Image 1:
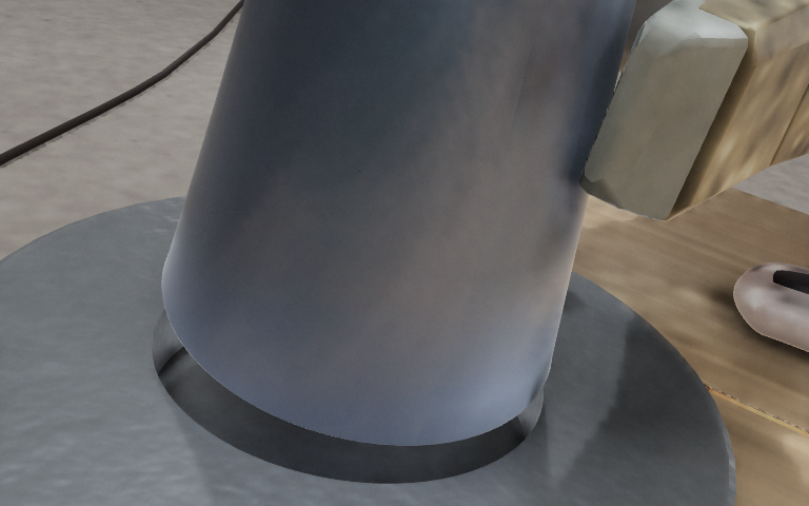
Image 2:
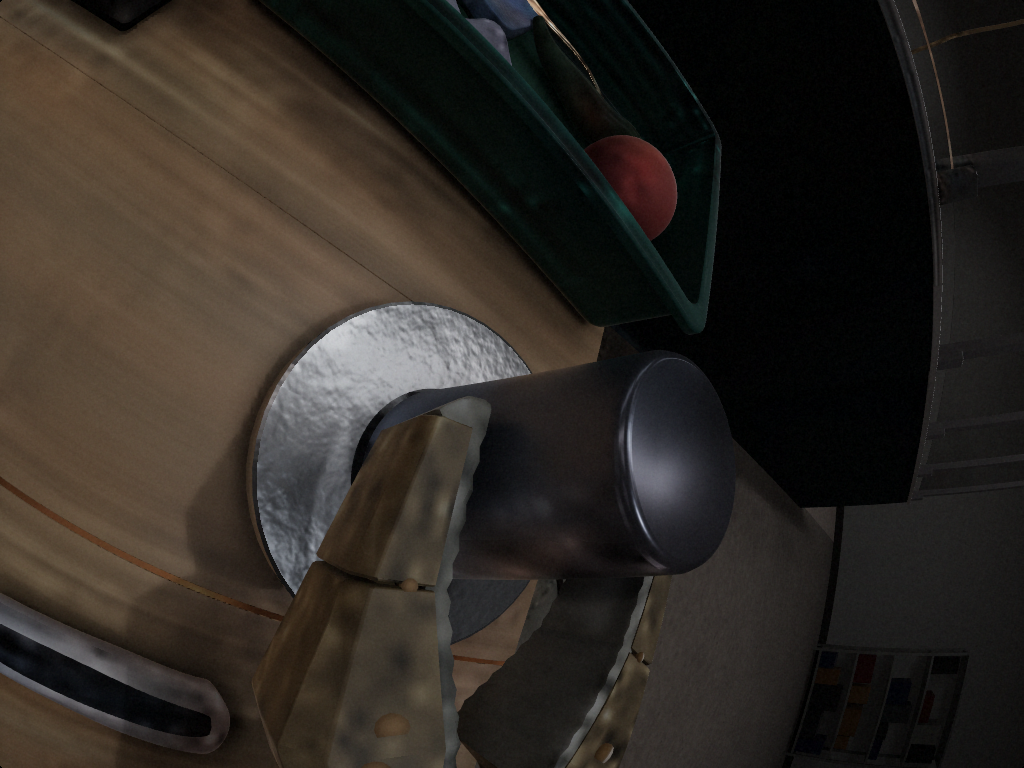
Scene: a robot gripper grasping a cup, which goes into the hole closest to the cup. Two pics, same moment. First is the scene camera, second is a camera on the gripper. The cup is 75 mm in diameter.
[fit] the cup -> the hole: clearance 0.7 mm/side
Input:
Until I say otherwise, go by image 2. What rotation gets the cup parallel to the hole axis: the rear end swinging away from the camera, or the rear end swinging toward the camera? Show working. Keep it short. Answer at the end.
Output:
If it were straight, the cup would be seen about 34° from end-on
It's seen about 29° from end-on
Its rear end leans 34 - 29 = 5° toward the camera, so its leading end points away from the camera
So: away
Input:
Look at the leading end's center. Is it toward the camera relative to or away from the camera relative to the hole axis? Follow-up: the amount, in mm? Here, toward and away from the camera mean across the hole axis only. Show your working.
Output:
Image 2: leading end at (452, 483), hole at (438, 481)
Image 1: leading end at (362, 302), hole at (352, 351)
Let g be the gap along the axis, d the offset away from image 2's camera, and s the offset downward in image 2
s ≈ 0.3 mm
In image 2 it looks 5.7 mm out along the axis: 0.53 g + 0.85 d = 5.7
In image 1 it looks 9.3 mm out along the axis: 0.84 g + 0.14 d + 0.52 s = 9.3
Solving: g = 10.9 mm, d = -0.1 mm
So: toward, 0.1 mm
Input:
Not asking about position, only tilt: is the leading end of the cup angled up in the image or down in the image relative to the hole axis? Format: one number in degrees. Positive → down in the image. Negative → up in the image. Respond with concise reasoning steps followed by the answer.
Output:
Leading end at (452, 483)
50 mm back along its center line: (534, 477)
If it were straight, that would be at (545, 493)
The difference has a component of 15.0 px up in the image
At about 3.31 px/mm, that's 15.0 / 3.31 = 4.5 mm
Its rear end leans asin(4.5 / 50) = 5° that way, so its leading end points down in the image
So: 5
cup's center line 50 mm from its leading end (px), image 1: (427, 62)
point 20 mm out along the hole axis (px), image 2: (466, 484)
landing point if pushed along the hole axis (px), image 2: (437, 481)
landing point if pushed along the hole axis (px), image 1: (353, 350)
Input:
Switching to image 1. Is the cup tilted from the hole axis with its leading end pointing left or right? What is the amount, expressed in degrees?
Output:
left, 4°
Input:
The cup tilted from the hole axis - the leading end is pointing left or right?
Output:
left
